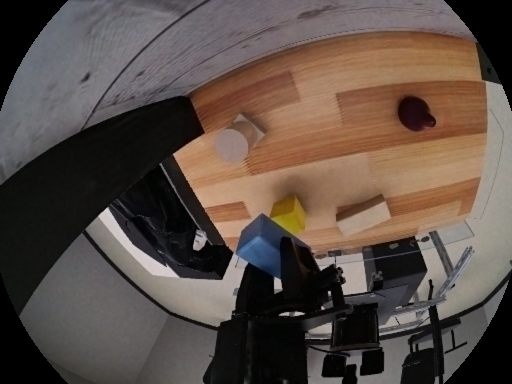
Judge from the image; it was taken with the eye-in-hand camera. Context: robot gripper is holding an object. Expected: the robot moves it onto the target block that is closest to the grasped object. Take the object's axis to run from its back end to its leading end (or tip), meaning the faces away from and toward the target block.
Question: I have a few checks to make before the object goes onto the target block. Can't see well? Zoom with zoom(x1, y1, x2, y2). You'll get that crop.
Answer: zoom(210, 180, 330, 300)
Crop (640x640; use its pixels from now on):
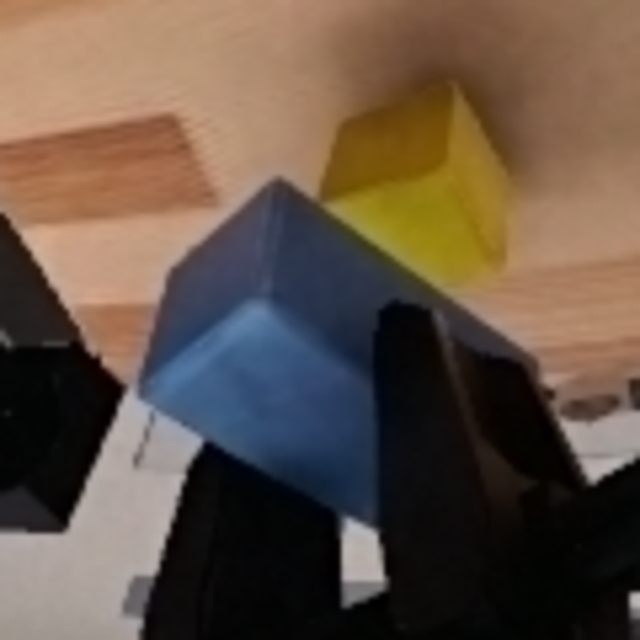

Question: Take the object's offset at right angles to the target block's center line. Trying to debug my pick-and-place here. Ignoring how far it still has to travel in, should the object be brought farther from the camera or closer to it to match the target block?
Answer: Farther

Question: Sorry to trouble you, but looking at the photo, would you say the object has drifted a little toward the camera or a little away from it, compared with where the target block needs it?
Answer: toward

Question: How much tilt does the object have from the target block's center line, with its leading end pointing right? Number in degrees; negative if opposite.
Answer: -8

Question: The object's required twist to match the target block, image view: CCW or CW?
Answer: CW

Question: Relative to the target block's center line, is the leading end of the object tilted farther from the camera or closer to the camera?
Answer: Farther

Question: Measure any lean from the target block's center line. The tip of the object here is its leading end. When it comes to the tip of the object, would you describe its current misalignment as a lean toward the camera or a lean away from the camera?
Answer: Away
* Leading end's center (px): (360, 318)
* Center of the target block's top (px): (409, 243)
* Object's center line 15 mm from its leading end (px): (357, 385)
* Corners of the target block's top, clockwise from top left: (309, 208), (442, 167), (506, 276), (380, 307)
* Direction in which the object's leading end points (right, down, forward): [0.12, -0.51, 0.85]
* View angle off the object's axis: 45 degrees
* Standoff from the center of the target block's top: 32.7 mm
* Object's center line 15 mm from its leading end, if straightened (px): (344, 388)
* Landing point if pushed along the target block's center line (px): (388, 191)
